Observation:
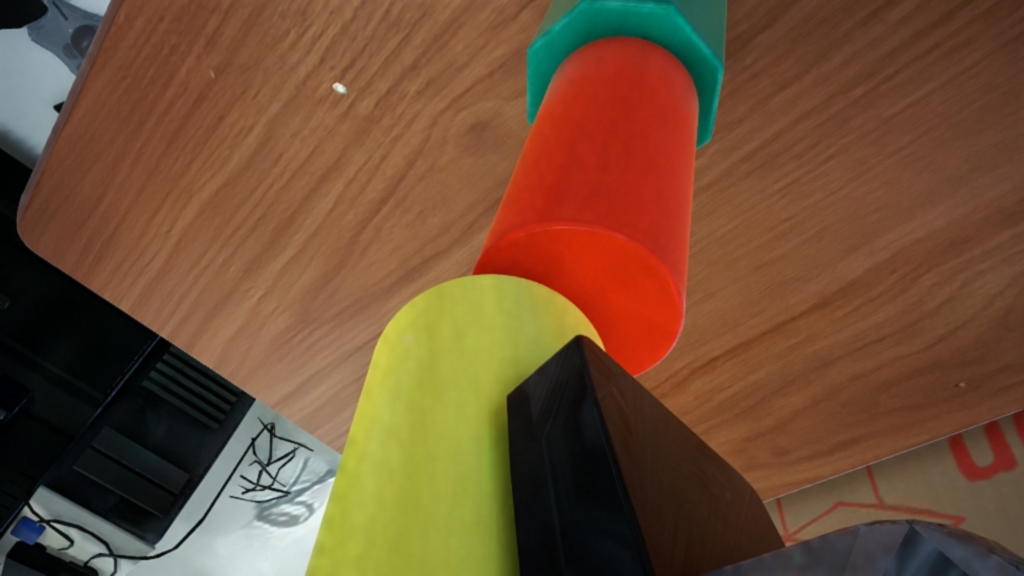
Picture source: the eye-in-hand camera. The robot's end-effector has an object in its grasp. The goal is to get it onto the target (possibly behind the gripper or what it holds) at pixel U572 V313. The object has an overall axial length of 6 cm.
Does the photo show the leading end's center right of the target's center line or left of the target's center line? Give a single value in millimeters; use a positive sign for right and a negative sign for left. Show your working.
Leading end at (490, 382), target at (572, 313)
Gap along the axis ≈ 14.4 mm
Pushed straight on, it lands at (514, 307)
Its miss has a component of 57.9 px left
Scale that way ≈ 7.2 px/mm
Offset = 57.9 / 7.2 = 8.0 mm
Answer: -8.0
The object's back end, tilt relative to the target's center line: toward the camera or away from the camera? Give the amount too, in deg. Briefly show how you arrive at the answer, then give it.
If it were straight, the object would be seen about 50° from end-on
It's seen about 29° from end-on
Its back end leans 50 - 29 = 21° toward the camera, so its leading end points away from the camera
Answer: 21 degrees toward
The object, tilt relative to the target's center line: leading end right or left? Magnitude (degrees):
10 degrees left
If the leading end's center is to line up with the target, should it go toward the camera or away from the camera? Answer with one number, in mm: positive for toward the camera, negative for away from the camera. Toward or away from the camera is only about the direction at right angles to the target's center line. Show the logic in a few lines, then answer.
Leading end at (490, 382), target at (572, 313)
Gap along the axis ≈ 14.4 mm
Pushed straight on, it lands at (514, 307)
Its miss has a component of 9.9 px away from the camera
Scale that way ≈ 5.23 px/mm
Offset = 9.9 / 5.23 = 1.9 mm
Answer: +1.9
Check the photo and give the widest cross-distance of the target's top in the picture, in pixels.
219
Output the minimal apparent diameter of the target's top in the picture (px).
158
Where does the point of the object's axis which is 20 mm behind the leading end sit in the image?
(492, 481)
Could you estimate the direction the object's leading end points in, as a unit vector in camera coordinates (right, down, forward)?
[-0.04, -0.38, 0.93]
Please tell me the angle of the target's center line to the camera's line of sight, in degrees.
43
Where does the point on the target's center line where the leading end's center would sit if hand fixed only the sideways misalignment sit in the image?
(555, 390)
